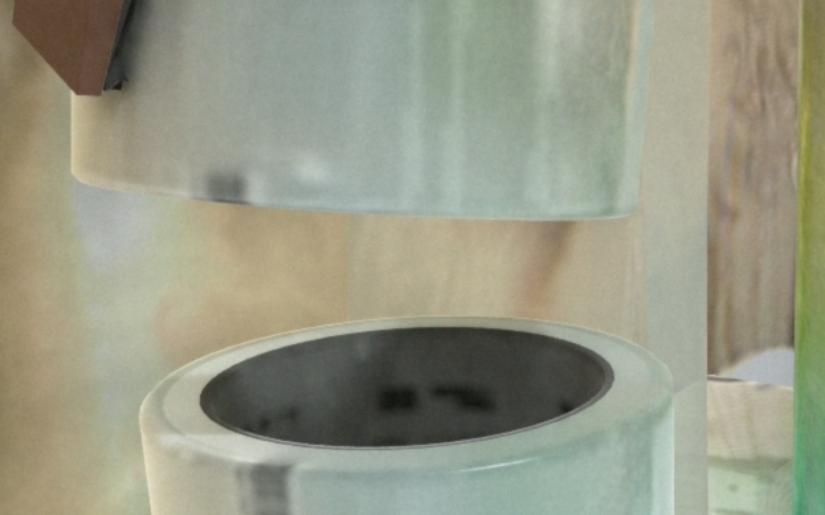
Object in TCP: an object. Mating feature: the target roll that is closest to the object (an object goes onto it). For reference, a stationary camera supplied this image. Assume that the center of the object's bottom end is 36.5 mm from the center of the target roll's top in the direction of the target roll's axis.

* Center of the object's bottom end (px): (359, 193)
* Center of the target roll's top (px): (407, 379)
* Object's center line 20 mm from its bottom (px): (364, 87)
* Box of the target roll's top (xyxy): [139, 313, 672, 474]
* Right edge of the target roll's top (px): (668, 362)
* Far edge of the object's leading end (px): (358, 179)
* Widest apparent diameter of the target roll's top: 533 px
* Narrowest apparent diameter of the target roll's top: 156 px
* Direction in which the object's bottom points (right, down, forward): [-0.07, 0.97, 0.22]
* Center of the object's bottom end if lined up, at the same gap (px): (395, 196)
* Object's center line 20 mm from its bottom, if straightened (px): (351, 88)
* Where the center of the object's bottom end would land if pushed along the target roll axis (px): (372, 373)
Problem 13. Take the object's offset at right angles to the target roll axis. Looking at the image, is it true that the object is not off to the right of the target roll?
Yes
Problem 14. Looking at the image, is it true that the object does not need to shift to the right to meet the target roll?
No
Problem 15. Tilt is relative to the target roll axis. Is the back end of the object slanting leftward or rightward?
It slants rightward.
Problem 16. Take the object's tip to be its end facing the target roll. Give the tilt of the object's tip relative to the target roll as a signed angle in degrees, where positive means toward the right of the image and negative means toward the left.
-7°
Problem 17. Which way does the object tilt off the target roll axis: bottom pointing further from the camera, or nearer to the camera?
Nearer
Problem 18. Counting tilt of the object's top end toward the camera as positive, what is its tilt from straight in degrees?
-6°
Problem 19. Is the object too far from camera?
Yes
